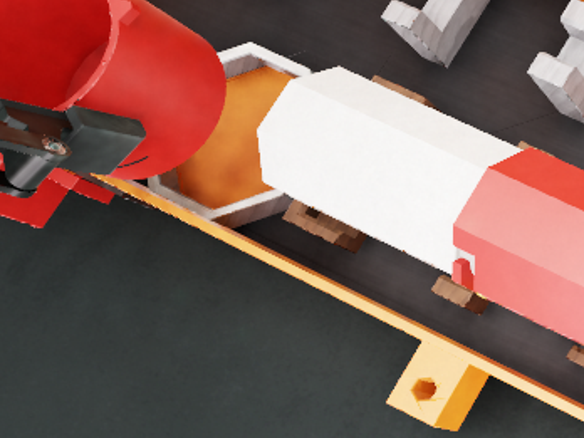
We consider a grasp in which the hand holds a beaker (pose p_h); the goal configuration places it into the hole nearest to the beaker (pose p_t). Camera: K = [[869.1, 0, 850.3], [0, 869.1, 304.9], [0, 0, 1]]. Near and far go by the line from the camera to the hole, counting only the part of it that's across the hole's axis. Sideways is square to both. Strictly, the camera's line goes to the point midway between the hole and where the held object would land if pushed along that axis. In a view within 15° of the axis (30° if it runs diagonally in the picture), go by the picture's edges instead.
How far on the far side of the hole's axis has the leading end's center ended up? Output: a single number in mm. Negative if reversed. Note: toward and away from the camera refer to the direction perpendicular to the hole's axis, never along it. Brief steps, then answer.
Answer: Leading end at (145,101), hole at (229,128)
Gap along the axis ≈ 30.9 mm
Pushed straight in, it lands at (215,139)
Its miss has a component of 4.4 px farther from the camera
Scale that way ≈ 2.36 px/mm
Offset = 4.4 / 2.36 = 1.9 mm
=> 1.9
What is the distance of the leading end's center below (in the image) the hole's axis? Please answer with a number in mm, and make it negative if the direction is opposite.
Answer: 6.0
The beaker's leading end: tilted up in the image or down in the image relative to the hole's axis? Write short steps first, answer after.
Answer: Leading end at (145,101)
30 mm back along its center line: (62,58)
If it were straight, that would be at (63,55)
The difference has a component of 2.9 px down in the image
At about 3.42 px/mm, that's 2.9 / 3.42 = 0.8 mm
Its back end leans asin(0.8 / 30) = 2° that way, so its leading end points up in the image
=> up
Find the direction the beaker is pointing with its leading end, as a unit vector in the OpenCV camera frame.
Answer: [0.04, 0.20, 0.98]
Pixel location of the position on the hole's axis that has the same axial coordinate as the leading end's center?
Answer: (161,89)
